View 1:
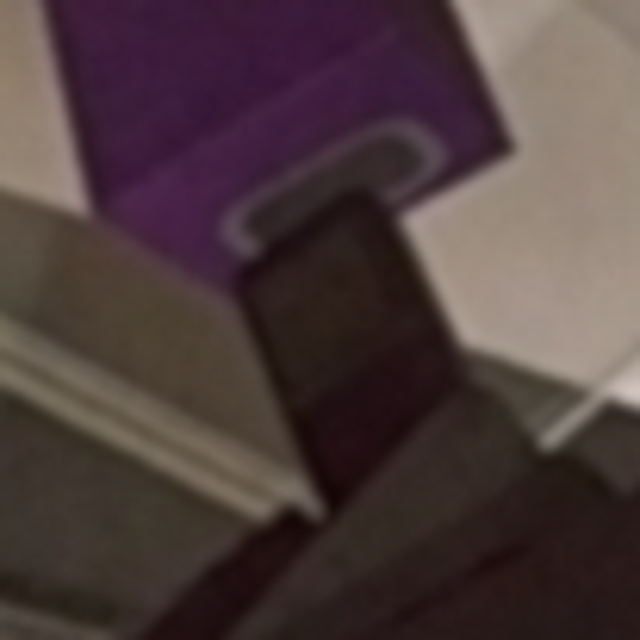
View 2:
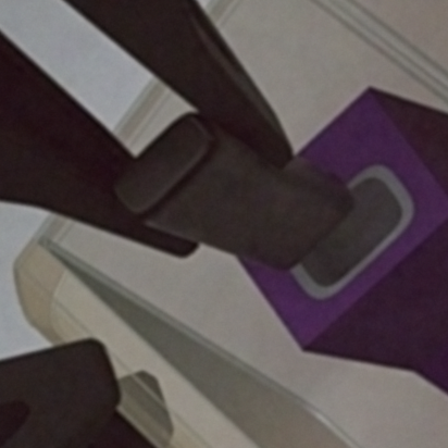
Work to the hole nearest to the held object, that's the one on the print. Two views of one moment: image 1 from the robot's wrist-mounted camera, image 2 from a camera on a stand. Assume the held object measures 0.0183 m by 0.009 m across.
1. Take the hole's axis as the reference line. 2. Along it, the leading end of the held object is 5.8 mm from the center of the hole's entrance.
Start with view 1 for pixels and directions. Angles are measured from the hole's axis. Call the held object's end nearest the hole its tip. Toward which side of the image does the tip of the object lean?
Left

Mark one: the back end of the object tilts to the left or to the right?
right

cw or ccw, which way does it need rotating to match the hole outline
cw

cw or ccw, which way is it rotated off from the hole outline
ccw

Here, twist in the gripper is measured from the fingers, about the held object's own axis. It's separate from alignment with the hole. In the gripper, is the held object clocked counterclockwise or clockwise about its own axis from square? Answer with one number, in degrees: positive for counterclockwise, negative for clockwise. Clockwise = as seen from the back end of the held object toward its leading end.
0

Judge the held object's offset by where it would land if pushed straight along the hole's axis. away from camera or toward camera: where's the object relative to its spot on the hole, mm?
toward camera, 2.2 mm

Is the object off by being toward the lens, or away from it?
Toward the lens, 2.2 mm.
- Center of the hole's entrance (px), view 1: (332, 193)
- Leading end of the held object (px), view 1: (307, 239)
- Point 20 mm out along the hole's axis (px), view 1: (387, 357)
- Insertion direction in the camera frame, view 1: [-0.27, -0.87, 0.40]
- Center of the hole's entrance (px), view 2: (349, 232)
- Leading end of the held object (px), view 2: (309, 223)
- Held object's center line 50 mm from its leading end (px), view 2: (185, 173)
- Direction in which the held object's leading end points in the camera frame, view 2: [0.34, 0.16, 0.93]
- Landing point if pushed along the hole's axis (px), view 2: (325, 227)
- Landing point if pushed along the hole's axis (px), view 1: (293, 193)

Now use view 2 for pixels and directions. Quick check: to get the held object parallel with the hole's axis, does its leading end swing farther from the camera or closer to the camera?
Closer
